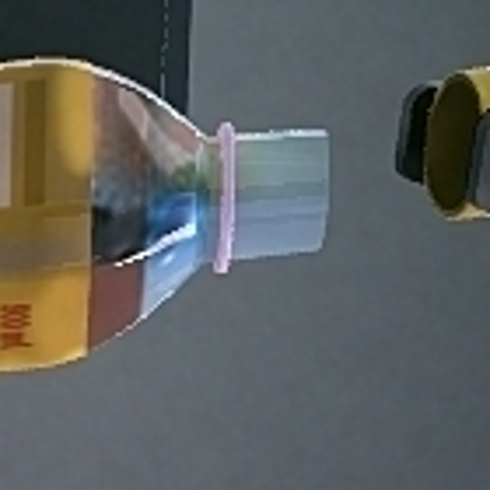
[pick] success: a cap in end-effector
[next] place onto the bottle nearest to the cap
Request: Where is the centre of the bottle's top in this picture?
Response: (321, 189)
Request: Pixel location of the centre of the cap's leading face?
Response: (452, 145)
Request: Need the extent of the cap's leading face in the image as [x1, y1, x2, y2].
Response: [422, 71, 485, 219]
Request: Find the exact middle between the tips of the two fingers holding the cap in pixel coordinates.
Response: (472, 145)
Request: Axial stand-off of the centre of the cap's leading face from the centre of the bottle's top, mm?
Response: 25 mm
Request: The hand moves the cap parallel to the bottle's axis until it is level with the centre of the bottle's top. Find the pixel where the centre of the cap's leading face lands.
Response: (324, 157)
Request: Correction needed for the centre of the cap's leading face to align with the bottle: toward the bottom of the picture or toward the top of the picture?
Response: Down
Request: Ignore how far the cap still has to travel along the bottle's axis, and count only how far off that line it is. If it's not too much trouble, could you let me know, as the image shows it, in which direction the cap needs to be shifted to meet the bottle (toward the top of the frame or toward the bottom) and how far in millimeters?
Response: Toward the bottom of the frame, 7 mm
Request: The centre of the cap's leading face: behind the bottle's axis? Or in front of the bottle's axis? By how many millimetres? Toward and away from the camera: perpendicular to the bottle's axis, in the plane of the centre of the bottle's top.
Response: Can't tell exactly from this view: probably between 9 mm in front and 18 mm behind. A closer look or another angle would help.
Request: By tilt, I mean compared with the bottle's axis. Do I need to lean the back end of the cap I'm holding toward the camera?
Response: Yes.
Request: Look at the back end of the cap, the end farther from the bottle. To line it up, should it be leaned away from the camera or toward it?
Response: Toward it
